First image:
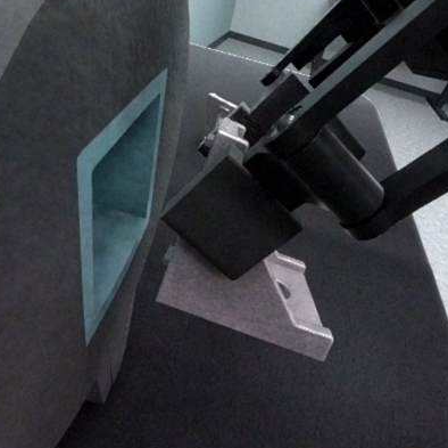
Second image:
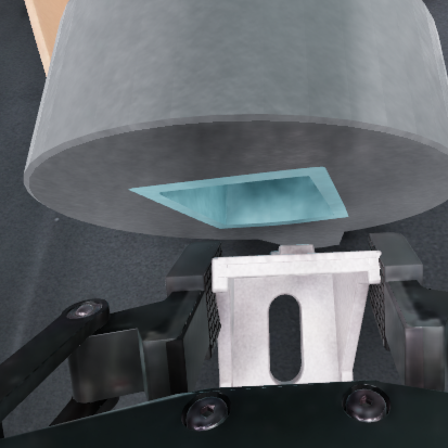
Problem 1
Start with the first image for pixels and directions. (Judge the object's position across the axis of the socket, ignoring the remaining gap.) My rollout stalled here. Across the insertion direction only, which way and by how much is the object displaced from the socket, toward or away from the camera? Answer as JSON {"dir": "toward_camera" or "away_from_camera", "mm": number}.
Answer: {"dir": "away_from_camera", "mm": 6}
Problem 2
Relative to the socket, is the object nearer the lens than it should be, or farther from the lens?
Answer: Farther
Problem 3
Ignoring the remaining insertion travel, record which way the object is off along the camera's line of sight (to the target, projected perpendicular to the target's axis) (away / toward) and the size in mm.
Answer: Away, 6 mm
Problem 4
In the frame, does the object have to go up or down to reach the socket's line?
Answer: It has to go down in the frame.
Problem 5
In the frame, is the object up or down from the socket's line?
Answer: It's up from the line in the frame.
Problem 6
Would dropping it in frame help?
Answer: Yes
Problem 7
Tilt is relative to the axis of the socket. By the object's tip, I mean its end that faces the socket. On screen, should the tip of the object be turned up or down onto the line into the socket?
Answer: down
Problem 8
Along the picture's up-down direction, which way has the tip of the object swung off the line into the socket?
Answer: Upward
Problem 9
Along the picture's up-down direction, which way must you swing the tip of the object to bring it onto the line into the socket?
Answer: Downward
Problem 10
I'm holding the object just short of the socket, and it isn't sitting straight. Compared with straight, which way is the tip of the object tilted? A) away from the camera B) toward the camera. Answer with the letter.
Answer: B
